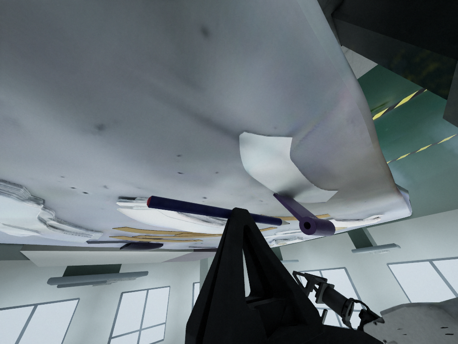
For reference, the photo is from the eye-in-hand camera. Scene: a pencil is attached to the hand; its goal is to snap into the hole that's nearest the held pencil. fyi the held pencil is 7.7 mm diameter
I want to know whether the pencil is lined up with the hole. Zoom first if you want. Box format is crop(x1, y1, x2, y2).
crop(230, 180, 330, 280)
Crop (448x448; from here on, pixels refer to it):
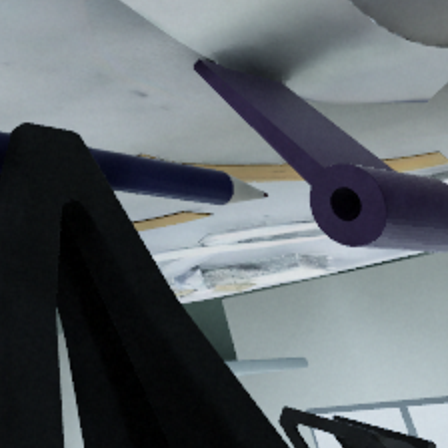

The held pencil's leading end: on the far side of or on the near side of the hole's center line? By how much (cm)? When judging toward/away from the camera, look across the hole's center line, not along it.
near side, 0.23 cm
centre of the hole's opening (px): [345, 204]
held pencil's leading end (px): [267, 195]
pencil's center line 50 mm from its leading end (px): [116, 171]
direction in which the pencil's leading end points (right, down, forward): [0.84, 0.27, 0.48]
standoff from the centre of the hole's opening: 3.65 cm
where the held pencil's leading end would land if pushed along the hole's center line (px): [353, 205]
